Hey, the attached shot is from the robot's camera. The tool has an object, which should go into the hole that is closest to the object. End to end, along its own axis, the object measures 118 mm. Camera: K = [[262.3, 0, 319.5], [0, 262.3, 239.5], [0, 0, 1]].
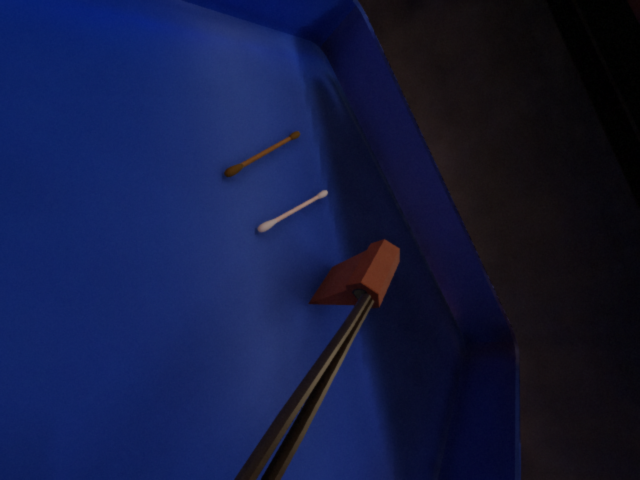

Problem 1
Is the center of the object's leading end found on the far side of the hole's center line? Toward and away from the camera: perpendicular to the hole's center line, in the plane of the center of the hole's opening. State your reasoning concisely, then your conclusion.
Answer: Leading end at (367, 298), hole at (362, 296)
Gap along the axis ≈ 3.5 mm
Pushed straight in, it lands at (370, 292)
Its miss has a component of 7.1 px to the near side
Scale that way ≈ 1.29 px/mm
Offset = 7.1 / 1.29 = 5.5 mm
So: No
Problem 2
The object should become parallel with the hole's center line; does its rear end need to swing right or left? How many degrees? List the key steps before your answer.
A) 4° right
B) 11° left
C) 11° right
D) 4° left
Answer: Leading end at (367, 298)
50 mm back along its center line: (304, 403)
If it were straight, that would be at (313, 409)
The difference has a component of 10.4 px left
At about 3.17 px/mm, that's 10.4 / 3.17 = 3.3 mm
Its rear end leans asin(3.3 / 50) = 4° that way, so its leading end points right
So: A
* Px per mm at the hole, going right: 2.2
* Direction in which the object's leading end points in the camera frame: [0.54, -0.55, 0.64]
